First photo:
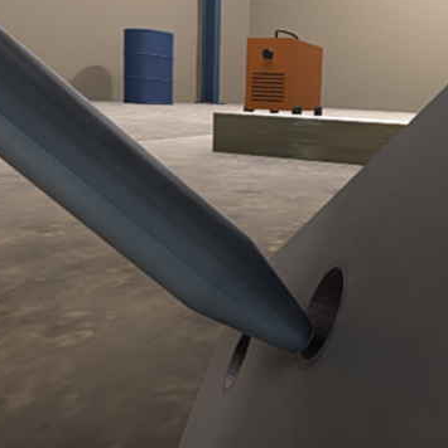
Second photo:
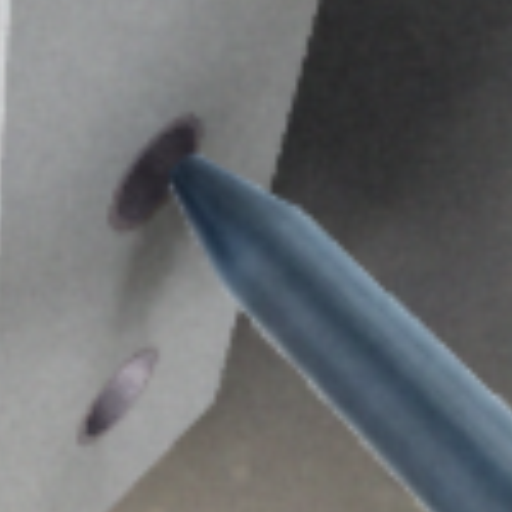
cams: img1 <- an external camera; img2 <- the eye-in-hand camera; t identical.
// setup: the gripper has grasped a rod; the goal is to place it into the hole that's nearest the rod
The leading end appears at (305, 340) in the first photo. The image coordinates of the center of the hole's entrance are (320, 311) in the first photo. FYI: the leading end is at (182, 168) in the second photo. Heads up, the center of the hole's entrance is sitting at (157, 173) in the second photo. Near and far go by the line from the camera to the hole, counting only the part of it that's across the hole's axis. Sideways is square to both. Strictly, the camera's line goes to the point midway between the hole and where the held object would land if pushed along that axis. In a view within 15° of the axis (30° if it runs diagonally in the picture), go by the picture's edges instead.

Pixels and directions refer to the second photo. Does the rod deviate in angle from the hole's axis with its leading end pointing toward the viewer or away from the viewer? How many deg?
away, 14.6°

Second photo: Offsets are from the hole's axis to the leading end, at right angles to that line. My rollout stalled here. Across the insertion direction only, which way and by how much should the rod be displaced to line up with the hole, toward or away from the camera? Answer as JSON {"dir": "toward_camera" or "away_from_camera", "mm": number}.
{"dir": "toward_camera", "mm": 4.7}

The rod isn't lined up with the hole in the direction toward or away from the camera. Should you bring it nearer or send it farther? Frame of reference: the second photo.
Nearer

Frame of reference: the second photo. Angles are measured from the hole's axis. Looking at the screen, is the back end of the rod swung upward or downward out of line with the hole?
downward

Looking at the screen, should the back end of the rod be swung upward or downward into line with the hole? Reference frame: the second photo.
upward

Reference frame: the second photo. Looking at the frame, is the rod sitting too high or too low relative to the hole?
Too high

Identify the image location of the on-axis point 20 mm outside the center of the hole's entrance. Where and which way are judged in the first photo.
(216, 268)

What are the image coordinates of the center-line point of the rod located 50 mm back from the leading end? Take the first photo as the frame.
(72, 150)

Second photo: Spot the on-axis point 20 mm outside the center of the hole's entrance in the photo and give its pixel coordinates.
(266, 256)

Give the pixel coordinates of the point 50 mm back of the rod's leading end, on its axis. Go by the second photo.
(422, 412)

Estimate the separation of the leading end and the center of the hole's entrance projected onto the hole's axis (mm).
0.7 mm

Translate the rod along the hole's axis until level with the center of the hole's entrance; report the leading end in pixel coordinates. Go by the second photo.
(178, 165)

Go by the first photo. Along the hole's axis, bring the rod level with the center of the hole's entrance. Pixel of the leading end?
(309, 342)
